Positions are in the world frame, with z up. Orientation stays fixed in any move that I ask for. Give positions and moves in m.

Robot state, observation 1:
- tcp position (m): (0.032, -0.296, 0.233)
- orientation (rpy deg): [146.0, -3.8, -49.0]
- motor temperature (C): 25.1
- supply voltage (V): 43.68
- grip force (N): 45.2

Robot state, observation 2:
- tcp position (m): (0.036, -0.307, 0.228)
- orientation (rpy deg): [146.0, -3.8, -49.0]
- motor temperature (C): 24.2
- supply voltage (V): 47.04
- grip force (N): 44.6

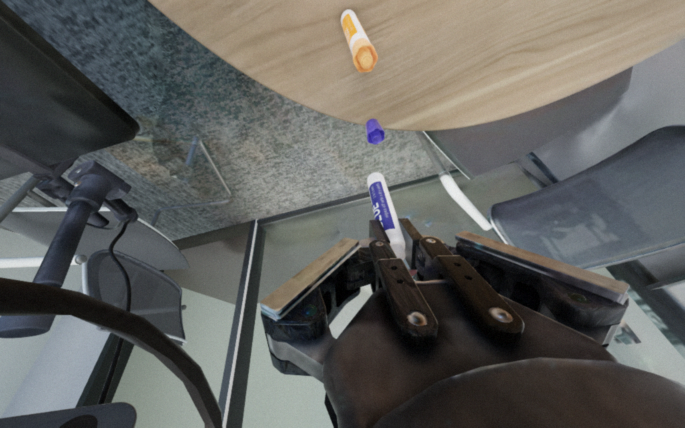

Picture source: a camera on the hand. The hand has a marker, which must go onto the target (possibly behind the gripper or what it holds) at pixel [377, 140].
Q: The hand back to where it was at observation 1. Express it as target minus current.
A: (-0.004, 0.011, 0.005)
